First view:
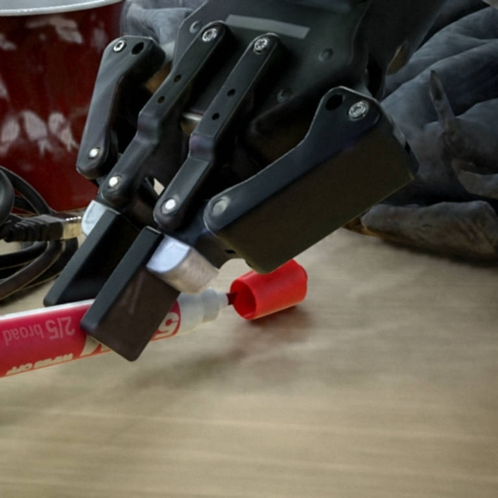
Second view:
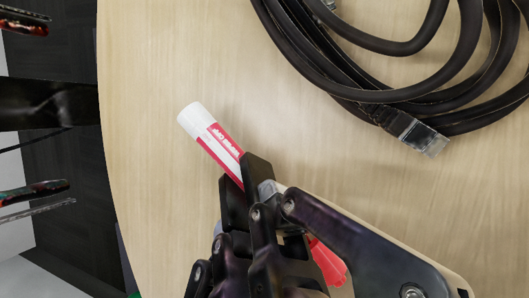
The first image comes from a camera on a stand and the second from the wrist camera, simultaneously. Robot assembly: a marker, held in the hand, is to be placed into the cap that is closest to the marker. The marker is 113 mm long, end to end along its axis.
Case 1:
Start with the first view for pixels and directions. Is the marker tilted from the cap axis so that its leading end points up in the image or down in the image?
Down
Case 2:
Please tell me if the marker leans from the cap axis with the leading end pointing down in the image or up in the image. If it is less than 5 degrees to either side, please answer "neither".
Down
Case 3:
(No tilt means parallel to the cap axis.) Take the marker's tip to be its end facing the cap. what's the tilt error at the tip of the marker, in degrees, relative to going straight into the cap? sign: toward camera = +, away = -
-4°
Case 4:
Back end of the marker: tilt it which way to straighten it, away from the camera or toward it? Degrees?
Away from the camera, 4°
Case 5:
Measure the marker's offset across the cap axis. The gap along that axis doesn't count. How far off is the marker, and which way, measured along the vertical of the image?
2.5 mm toward the top
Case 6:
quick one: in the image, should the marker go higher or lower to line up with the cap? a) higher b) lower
b
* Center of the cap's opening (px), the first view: (243, 299)
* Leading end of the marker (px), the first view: (236, 295)
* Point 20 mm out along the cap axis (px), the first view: (199, 318)
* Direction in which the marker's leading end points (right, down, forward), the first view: [0.75, -0.12, 0.65]
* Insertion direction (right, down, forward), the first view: [0.74, -0.29, 0.61]
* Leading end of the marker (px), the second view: (309, 242)
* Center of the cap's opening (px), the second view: (311, 245)
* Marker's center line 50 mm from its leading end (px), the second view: (255, 185)
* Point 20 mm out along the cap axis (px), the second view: (290, 220)
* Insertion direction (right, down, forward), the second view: [0.64, 0.76, -0.15]
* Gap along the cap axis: 2.2 mm
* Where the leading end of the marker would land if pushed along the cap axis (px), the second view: (312, 245)
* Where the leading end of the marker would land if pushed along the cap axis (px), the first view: (240, 293)
